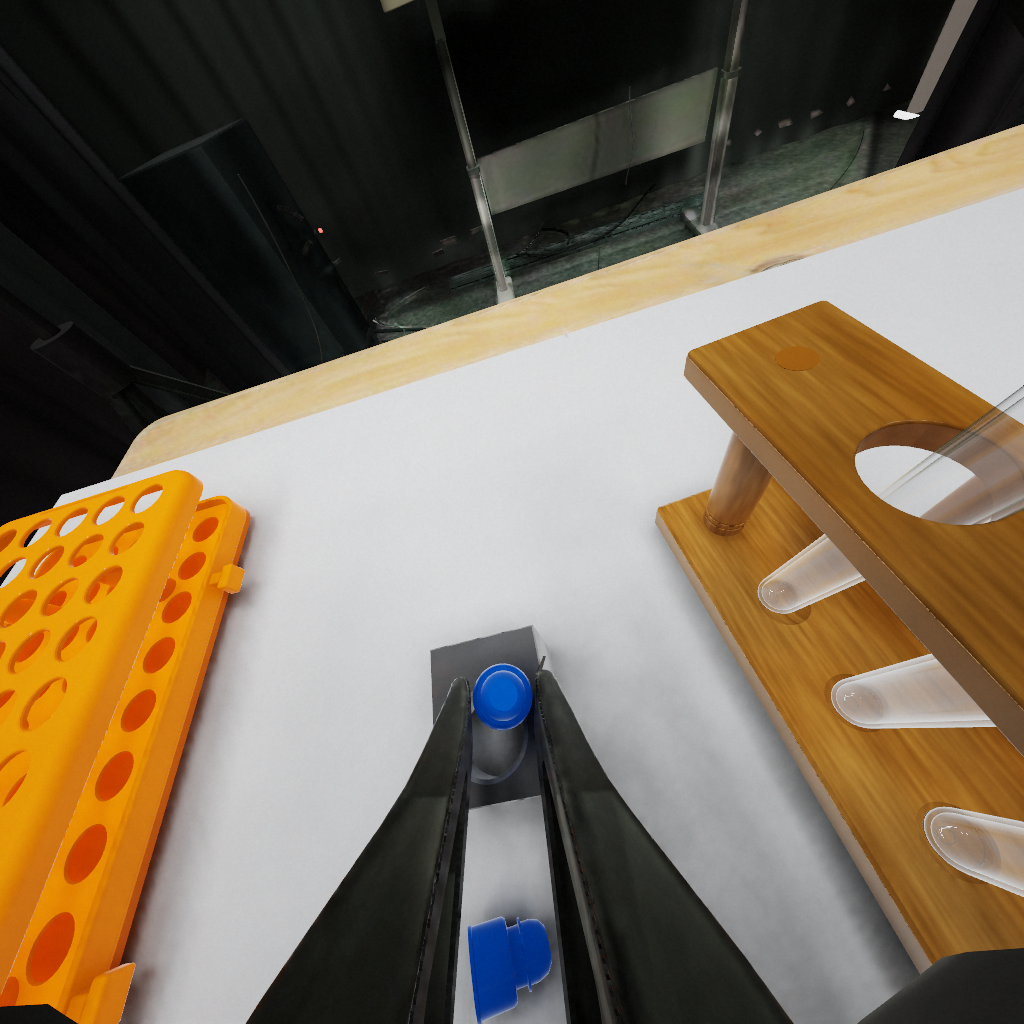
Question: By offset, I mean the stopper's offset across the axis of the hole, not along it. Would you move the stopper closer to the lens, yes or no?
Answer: No

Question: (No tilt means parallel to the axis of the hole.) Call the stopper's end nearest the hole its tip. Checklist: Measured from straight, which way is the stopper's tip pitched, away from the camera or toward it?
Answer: The tip is pitched 17° away from the camera.

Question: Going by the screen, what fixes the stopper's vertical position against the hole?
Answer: Bring it lower

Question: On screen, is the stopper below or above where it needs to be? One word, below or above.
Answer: above
